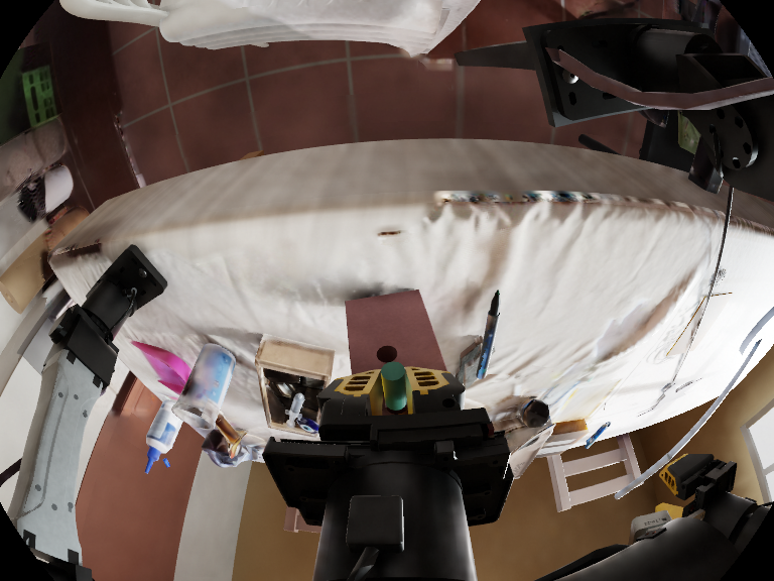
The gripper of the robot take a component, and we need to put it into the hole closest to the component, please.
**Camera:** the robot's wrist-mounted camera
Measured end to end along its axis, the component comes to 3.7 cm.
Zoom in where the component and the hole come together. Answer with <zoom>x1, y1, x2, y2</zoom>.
<zoom>330, 330, 440, 440</zoom>
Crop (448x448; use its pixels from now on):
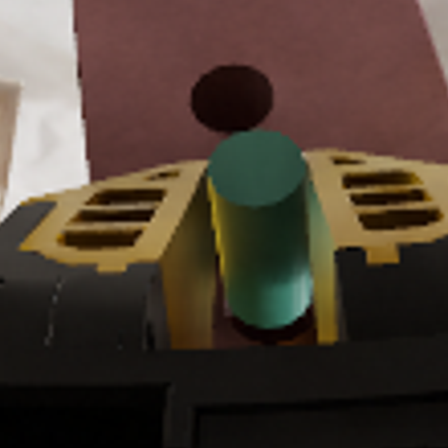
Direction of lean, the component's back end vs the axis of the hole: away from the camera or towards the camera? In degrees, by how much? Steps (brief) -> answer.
Leading end at [269, 292]
30 mm back along its center line: [259, 193]
If it were straight, that would be at [259, 204]
The difference has a component of 11.7 px away from the camera
At about 5.39 px/mm, that's 11.7 / 5.39 = 2.2 mm
Its back end leans asin(2.2 / 30) = 4° that way, so its leading end points towards the camera
Answer: Away, 4°
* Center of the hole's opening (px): [272, 301]
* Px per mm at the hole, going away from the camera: 4.9
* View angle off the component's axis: 32°
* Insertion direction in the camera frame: [0.07, 0.74, 0.66]
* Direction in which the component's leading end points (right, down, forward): [0.07, 0.79, 0.61]
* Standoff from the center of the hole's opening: 4.2 mm
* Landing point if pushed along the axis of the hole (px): [270, 302]
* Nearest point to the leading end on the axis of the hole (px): [271, 290]
